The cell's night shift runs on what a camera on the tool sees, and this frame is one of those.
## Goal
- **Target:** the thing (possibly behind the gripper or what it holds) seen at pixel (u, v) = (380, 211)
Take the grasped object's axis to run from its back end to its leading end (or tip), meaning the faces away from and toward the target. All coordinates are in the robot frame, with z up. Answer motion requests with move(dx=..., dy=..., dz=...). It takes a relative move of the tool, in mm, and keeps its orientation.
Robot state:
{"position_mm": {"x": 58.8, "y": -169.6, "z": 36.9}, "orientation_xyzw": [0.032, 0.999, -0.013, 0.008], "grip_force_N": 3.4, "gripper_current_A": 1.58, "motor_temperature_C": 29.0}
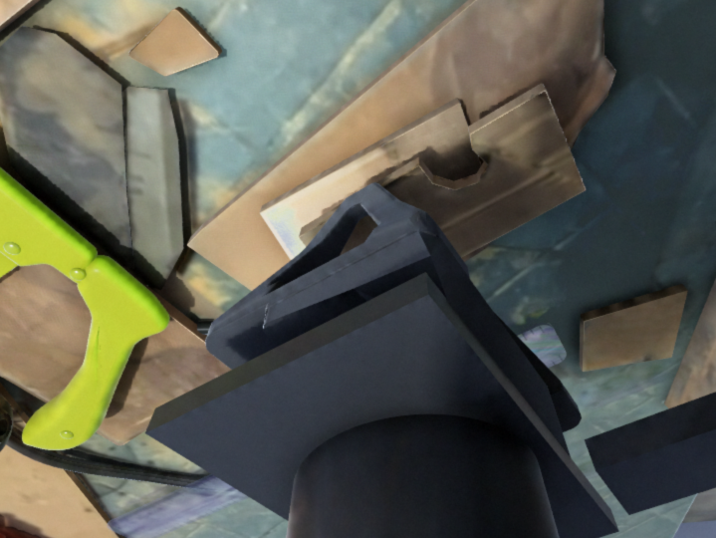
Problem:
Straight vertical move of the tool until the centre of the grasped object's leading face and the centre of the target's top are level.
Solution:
move(dx=0.0, dy=0.0, dz=-17.2)
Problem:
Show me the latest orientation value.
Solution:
[0.032, 0.999, -0.013, 0.008]
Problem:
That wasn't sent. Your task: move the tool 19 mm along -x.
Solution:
move(dx=-19.0, dy=0.0, dz=0.0)
